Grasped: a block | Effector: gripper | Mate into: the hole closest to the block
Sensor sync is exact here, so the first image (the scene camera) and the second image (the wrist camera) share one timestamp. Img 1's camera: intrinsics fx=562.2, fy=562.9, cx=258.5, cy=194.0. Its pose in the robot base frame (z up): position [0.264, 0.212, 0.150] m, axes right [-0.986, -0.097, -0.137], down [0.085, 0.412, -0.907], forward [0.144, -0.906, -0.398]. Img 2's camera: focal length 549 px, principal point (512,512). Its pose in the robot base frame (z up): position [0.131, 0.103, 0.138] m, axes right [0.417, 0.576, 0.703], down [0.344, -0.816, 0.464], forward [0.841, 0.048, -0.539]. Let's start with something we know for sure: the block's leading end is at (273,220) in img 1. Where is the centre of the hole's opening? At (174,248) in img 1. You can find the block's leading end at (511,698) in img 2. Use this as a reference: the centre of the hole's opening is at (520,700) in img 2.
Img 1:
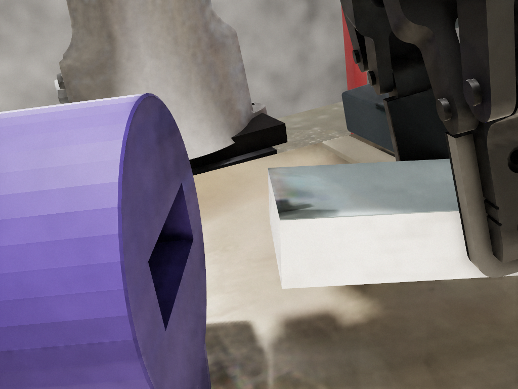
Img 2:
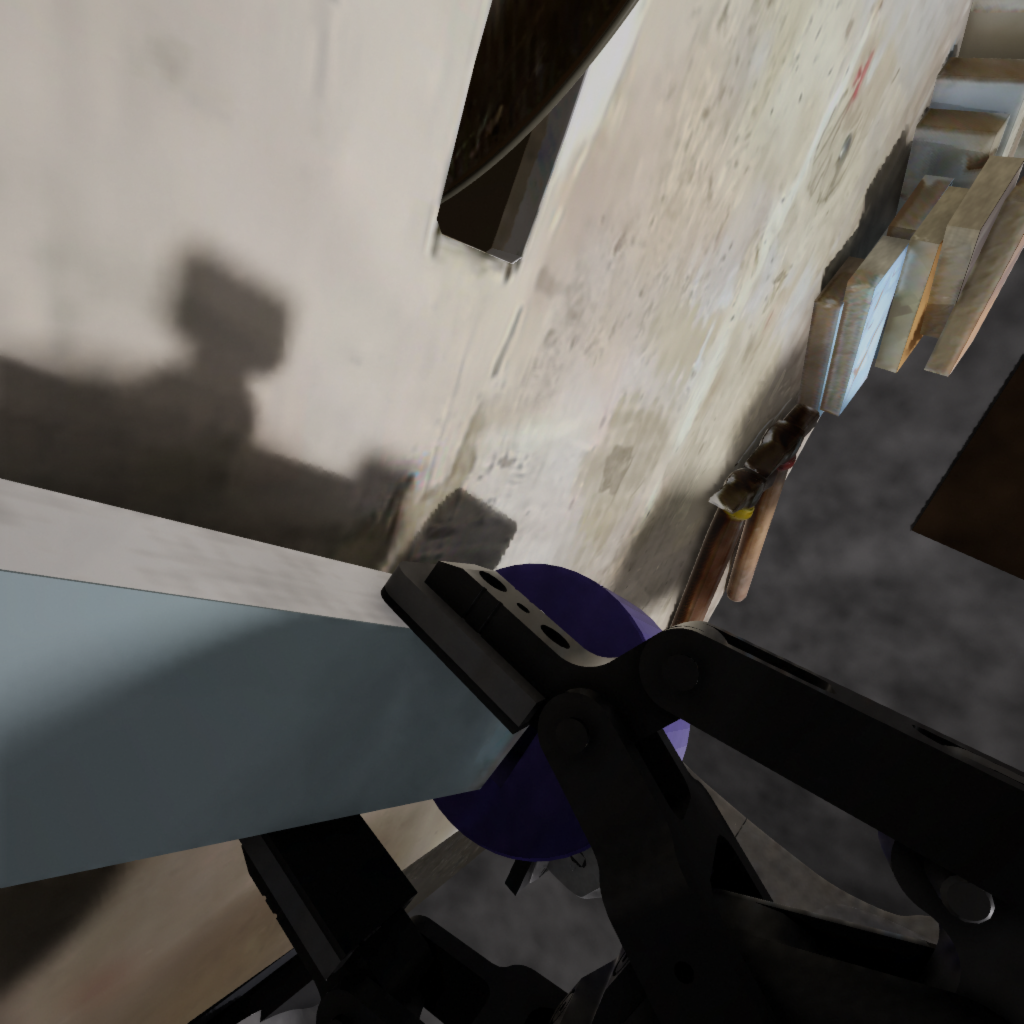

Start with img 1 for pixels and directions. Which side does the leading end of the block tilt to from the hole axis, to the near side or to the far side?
near side
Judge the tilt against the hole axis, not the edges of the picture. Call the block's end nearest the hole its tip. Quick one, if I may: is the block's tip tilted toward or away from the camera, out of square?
Toward
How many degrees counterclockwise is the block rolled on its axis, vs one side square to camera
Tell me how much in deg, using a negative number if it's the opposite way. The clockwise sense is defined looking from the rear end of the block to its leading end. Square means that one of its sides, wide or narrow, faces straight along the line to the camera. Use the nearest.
+20
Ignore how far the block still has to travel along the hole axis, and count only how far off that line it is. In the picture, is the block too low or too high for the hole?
It's too high in the picture.
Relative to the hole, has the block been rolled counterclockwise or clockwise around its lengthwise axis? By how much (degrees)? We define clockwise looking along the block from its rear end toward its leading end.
6 degrees clockwise
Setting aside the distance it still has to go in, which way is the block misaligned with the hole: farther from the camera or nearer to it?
Nearer
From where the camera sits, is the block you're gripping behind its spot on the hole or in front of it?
In front
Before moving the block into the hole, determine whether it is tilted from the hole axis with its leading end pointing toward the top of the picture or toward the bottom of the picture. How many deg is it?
3 degrees up
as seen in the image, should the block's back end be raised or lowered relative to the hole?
it should be raised.
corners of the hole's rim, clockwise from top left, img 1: (181,182), (193,239), (165,331), (148,261)
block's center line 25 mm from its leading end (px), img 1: (358,216)
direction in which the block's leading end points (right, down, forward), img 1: [-1.00, 0.05, -0.03]
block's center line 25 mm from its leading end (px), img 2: (455,698)
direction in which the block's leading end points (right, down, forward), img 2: [0.57, 0.27, 0.78]
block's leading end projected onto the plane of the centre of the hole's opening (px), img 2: (555,699)
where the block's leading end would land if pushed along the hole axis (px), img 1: (162,232)
